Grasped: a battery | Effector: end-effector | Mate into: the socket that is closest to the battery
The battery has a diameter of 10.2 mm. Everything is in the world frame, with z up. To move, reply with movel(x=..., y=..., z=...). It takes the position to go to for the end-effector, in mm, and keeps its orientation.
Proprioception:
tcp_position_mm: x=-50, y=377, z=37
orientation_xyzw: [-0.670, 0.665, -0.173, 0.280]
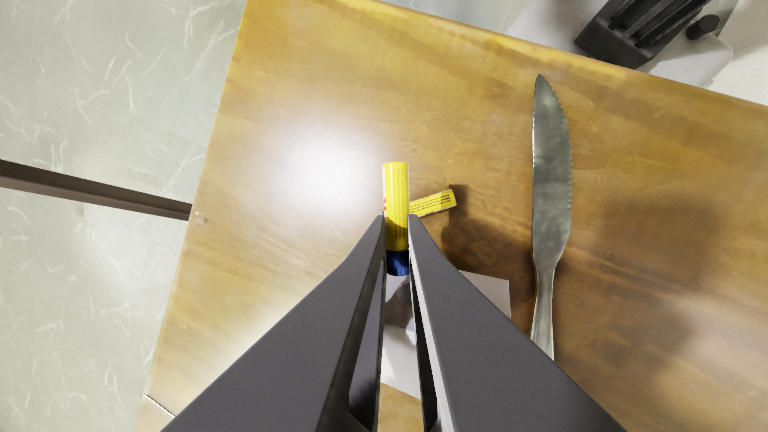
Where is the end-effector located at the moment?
x=-50, y=377, z=37
